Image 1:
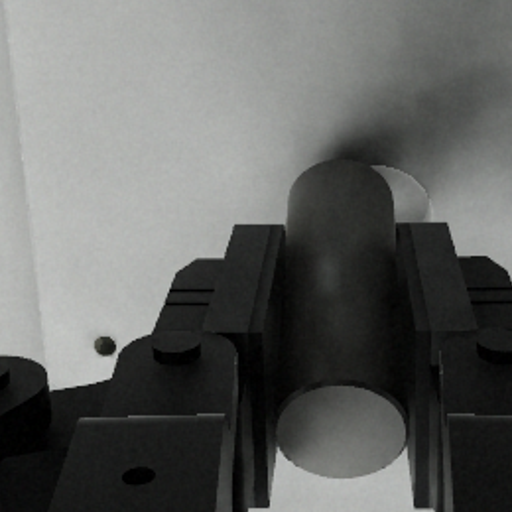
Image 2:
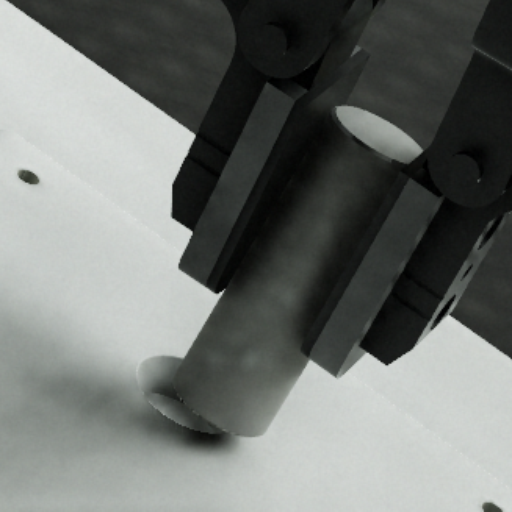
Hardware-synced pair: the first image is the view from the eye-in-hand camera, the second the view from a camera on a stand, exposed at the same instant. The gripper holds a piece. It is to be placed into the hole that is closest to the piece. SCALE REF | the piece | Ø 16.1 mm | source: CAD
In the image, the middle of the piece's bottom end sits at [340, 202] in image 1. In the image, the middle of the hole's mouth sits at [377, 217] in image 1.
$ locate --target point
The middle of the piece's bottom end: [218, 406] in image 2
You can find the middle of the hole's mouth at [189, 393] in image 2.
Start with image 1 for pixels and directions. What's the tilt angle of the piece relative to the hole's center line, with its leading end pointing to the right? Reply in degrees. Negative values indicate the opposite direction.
-0.8
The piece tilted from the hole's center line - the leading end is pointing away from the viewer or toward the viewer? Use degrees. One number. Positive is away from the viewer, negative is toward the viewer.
-10.0
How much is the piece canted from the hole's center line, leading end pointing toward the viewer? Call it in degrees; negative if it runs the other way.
10.0
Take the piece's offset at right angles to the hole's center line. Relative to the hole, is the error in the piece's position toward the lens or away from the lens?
Toward the lens
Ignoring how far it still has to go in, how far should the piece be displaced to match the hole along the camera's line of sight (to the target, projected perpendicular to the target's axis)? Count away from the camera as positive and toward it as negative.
+4.2 mm
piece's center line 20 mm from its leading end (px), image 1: [340, 282]
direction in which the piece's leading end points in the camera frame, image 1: [0.04, -0.55, 0.83]
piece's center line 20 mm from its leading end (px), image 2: [283, 298]
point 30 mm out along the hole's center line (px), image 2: [275, 242]
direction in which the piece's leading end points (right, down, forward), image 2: [-0.47, 0.81, 0.34]
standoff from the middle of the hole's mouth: 3.8 mm
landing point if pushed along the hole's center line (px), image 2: [207, 425]
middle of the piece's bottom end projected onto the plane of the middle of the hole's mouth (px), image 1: [340, 192]
